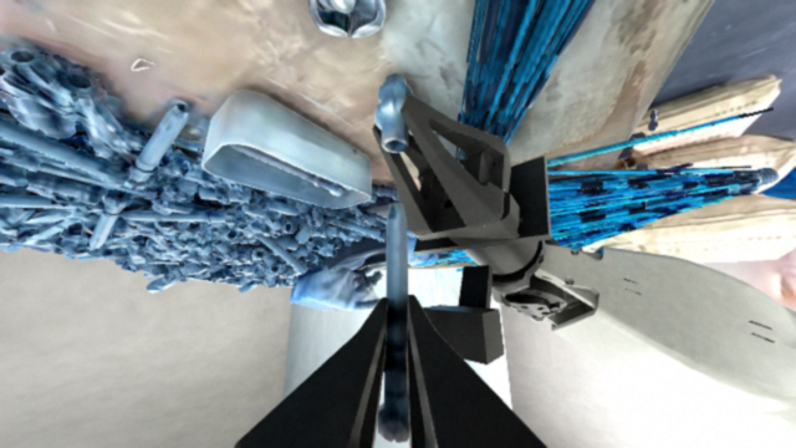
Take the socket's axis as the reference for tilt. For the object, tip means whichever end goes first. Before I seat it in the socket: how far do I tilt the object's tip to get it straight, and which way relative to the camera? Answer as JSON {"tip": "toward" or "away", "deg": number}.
{"tip": "away", "deg": 2}
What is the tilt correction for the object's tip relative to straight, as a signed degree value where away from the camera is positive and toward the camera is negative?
+2°
